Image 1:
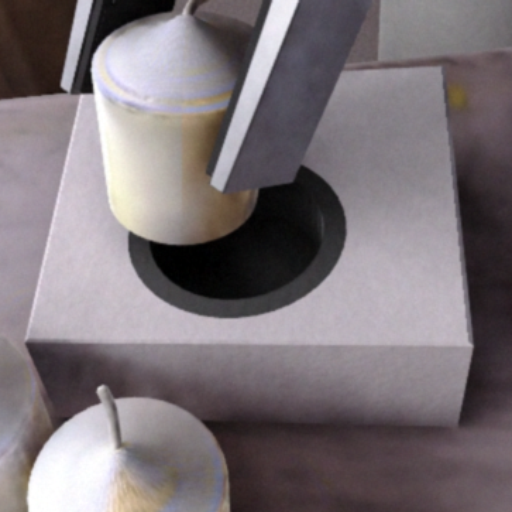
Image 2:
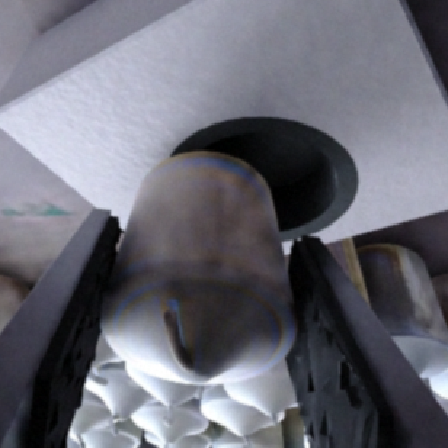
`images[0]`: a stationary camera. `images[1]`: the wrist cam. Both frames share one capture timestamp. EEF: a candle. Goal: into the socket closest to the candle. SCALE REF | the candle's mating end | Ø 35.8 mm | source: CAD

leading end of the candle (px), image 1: (182, 199)
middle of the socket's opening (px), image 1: (235, 229)
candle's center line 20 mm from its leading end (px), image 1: (181, 129)
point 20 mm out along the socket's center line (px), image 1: (227, 167)
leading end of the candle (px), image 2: (204, 199)
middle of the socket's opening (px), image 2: (258, 187)
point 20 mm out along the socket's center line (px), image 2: (259, 256)
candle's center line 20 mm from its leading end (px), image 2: (200, 261)
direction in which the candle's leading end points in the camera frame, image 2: [0.05, -0.53, 0.85]
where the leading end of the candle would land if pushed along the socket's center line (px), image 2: (205, 188)
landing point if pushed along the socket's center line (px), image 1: (184, 210)

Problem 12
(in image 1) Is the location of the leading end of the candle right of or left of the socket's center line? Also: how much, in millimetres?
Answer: 10.8 mm left

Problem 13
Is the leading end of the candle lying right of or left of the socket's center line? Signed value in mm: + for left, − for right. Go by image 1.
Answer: 10.8

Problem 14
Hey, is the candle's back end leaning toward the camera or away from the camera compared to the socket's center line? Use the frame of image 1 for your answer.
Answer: away

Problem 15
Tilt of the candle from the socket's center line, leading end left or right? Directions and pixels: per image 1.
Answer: left

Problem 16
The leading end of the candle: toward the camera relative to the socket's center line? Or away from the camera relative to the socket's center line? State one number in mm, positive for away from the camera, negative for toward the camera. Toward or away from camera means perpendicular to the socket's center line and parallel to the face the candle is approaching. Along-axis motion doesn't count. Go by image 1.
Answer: 8.6
